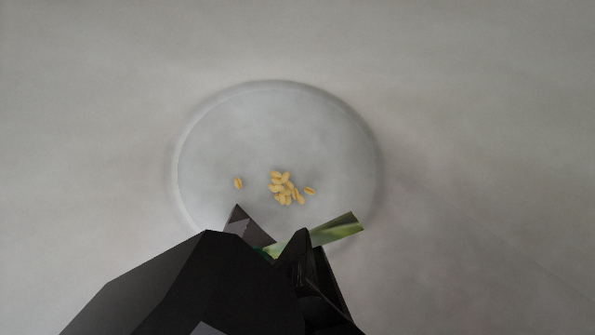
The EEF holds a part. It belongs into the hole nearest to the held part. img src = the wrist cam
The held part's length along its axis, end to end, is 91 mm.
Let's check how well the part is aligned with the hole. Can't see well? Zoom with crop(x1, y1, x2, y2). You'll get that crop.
crop(240, 200, 340, 300)
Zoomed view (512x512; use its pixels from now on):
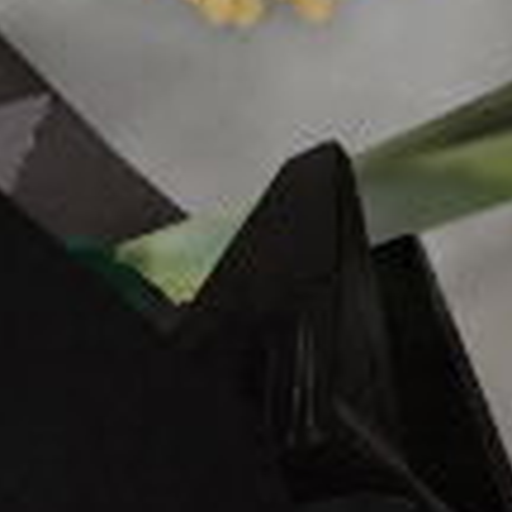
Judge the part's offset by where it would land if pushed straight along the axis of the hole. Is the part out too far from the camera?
Yes
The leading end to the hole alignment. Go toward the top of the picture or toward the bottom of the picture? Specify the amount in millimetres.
Down, 1.3 mm
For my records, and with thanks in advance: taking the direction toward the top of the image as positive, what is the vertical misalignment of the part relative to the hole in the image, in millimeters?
+1.3 mm
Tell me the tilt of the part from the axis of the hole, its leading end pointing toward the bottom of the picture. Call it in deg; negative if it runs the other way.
9.8
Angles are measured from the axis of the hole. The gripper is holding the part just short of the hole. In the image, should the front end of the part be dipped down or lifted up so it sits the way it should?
up
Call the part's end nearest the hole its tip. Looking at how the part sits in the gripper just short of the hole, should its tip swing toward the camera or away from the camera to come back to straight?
Its tip should swing 3.1° away from the camera.
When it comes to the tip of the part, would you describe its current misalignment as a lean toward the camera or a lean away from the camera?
Toward
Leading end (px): (145, 270)
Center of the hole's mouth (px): (105, 283)
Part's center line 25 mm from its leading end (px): (254, 228)
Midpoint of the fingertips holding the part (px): (345, 194)
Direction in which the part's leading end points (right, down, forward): [-0.83, 0.45, 0.32]
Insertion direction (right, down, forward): [-0.84, 0.32, 0.44]
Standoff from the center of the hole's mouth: 1.4 mm
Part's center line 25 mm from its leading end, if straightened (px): (254, 255)
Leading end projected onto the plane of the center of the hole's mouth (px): (140, 271)
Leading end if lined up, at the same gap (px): (111, 283)
